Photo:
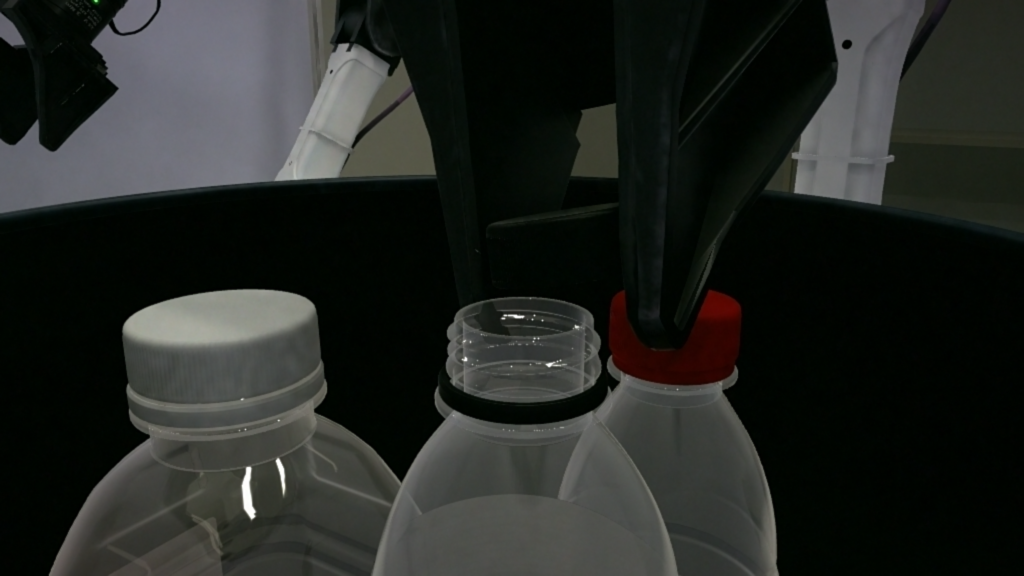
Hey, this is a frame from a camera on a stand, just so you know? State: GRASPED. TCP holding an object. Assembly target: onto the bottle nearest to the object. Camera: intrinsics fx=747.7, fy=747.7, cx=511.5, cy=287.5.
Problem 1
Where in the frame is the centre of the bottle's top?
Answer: (523,315)
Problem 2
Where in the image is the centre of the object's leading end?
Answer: (571,273)
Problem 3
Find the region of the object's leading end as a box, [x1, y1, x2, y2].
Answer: [493, 259, 651, 289]
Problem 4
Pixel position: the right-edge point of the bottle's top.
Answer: (594,316)
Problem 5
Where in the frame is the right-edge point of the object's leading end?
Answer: (651,261)
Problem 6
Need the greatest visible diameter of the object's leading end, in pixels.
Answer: 160
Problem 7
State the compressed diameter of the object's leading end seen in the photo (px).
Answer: 20
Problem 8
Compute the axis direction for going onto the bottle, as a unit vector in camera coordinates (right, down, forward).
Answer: [0.00, 0.96, 0.27]
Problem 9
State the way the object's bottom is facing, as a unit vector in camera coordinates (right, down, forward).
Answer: [0.15, 0.98, 0.13]
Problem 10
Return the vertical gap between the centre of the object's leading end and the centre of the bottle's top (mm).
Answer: 5
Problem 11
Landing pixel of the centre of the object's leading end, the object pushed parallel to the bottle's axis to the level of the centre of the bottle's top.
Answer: (571,299)
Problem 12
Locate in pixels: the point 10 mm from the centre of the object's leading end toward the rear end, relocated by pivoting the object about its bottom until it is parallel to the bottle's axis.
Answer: (573,221)
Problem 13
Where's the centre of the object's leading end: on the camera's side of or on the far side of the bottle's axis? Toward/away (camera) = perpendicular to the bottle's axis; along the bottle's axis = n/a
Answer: far side
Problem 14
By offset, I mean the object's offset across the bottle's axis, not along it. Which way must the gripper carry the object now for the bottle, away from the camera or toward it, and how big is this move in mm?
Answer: Toward the camera, 10 mm.
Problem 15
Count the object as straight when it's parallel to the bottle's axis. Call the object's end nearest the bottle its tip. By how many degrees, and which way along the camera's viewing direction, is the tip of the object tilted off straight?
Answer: 7° toward the camera
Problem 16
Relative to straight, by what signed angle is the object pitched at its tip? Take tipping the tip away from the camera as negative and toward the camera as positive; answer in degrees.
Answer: +7°
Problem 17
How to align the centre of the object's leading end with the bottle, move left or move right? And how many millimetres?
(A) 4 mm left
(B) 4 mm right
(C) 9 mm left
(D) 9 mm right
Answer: C
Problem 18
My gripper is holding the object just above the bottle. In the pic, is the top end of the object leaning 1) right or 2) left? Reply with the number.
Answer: 2
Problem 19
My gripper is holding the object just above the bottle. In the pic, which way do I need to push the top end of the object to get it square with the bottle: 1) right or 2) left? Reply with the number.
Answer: 1
